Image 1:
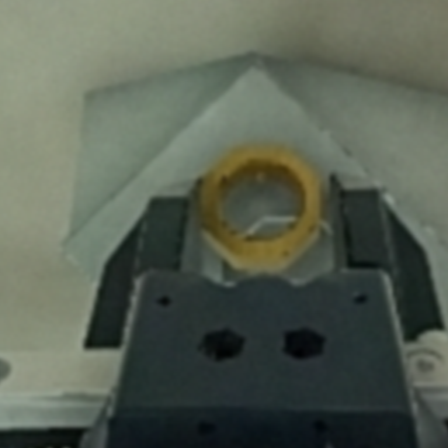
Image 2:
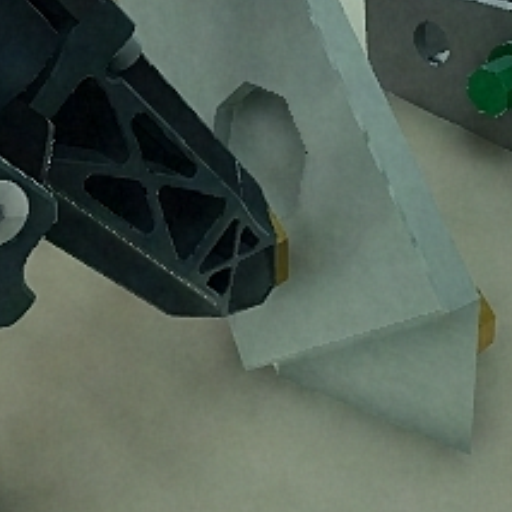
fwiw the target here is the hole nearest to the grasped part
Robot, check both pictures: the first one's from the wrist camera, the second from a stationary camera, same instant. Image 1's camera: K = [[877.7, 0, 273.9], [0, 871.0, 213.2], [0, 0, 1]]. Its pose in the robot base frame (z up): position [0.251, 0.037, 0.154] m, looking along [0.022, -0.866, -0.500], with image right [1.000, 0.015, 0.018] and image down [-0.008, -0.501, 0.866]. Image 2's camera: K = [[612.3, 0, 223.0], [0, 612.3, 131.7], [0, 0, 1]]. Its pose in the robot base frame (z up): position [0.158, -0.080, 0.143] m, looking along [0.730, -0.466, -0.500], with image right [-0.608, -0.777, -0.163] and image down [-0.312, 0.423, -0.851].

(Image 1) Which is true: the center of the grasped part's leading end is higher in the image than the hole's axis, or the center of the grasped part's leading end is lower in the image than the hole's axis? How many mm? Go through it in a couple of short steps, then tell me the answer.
Leading end at (261,216), hole at (291,285)
Gap along the axis ≈ 4.7 mm
Pushed straight in, it lands at (260,219)
Its miss has a component of 66.5 px toward the top of the picture
Scale that way ≈ 4.13 px/mm
Offset = 66.5 / 4.13 = 16.1 mm
So: Higher, 16.1 mm

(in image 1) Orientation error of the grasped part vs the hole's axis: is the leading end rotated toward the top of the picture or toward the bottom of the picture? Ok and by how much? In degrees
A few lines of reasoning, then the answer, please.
Leading end at (261,216)
10 mm back along its center line: (259,199)
If it were straight, that would be at (261,209)
The difference has a component of 10.5 px toward the top of the picture
At about 4.36 px/mm, that's 10.5 / 4.36 = 2.4 mm
Its back end leans asin(2.4 / 10) = 14° that way, so its leading end points toward the bottom of the picture
So: Down, 14°

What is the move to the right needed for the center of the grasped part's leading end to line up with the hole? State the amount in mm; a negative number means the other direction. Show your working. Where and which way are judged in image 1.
Leading end at (261,216), hole at (291,285)
Gap along the axis ≈ 4.7 mm
Pushed straight in, it lands at (260,219)
Its miss has a component of 30.7 px to the left
Scale that way ≈ 4.18 px/mm
Offset = 30.7 / 4.18 = 7.3 mm
So: 7.3

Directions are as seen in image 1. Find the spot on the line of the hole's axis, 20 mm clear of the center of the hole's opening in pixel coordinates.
(295,279)

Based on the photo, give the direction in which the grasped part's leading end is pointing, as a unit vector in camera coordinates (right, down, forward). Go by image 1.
[0.01, 0.39, 0.92]

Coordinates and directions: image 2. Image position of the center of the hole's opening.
(253,154)

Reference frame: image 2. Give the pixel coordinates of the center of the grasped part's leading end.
(248,231)

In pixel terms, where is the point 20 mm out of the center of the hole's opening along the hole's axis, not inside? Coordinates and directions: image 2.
(185,164)

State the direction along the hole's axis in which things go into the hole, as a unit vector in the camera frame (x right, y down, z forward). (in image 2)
[0.78, -0.09, 0.62]

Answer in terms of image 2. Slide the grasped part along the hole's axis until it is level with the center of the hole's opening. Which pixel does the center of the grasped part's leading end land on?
(263,228)
